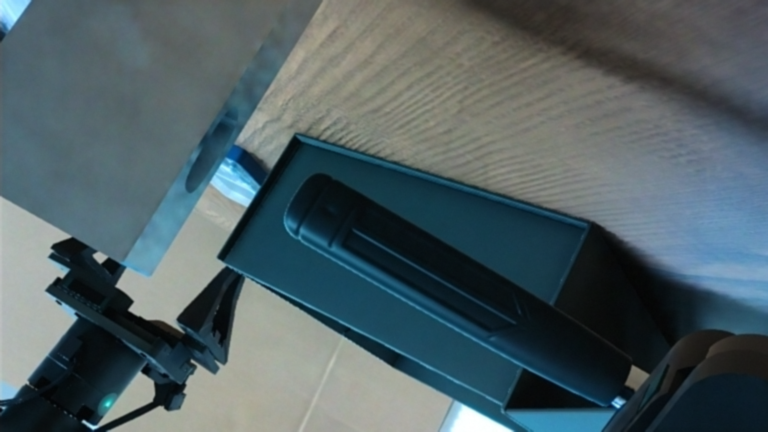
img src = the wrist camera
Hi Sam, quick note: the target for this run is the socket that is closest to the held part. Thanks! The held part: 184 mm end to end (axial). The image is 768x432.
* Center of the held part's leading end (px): (295, 196)
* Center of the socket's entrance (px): (212, 150)
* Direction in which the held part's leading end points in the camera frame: [-0.86, -0.49, 0.12]
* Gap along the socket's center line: 21.5 mm
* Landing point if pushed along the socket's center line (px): (213, 150)
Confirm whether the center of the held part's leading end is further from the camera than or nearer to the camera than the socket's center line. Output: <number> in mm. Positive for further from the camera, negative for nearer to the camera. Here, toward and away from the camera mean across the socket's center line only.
0.4
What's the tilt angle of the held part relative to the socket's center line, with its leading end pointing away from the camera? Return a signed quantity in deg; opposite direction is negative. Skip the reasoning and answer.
8
